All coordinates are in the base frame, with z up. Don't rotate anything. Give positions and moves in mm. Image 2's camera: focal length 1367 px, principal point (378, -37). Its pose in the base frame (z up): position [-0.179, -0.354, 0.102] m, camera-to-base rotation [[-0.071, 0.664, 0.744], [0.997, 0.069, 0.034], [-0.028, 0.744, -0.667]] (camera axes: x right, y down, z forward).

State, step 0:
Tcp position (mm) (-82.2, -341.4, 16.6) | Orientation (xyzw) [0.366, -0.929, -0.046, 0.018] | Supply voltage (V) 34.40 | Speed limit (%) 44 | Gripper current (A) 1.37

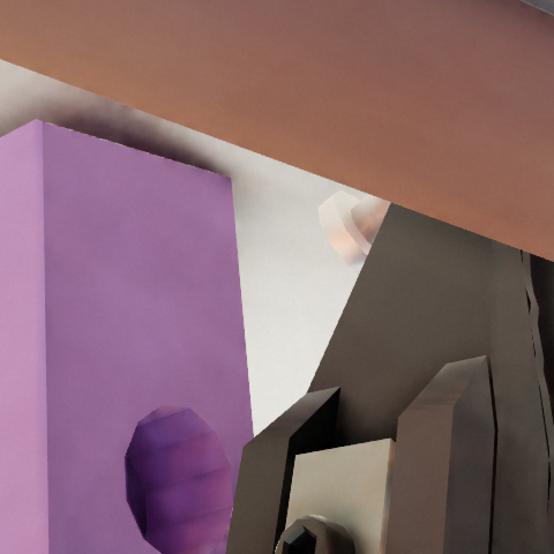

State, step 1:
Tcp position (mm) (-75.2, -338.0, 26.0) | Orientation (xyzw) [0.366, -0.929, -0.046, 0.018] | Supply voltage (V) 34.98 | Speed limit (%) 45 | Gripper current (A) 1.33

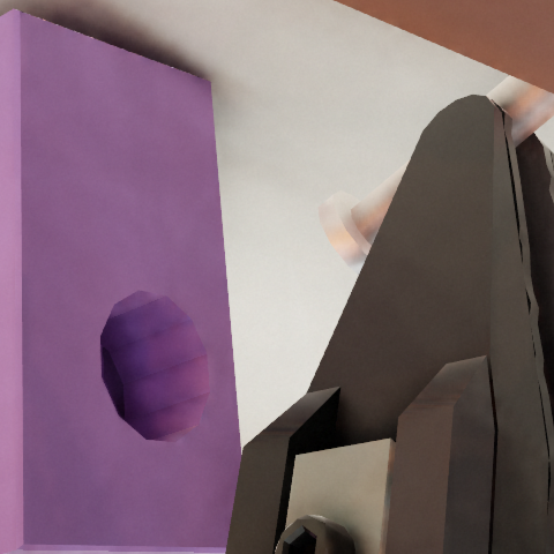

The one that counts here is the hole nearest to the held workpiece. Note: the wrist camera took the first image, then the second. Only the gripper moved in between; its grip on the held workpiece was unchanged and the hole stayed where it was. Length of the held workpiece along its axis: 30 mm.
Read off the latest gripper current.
1.33 A
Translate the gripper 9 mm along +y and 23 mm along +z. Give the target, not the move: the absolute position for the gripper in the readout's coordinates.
(-75.2, -329.0, 49.0)
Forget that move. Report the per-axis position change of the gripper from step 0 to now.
(7.0, 3.4, 9.4)
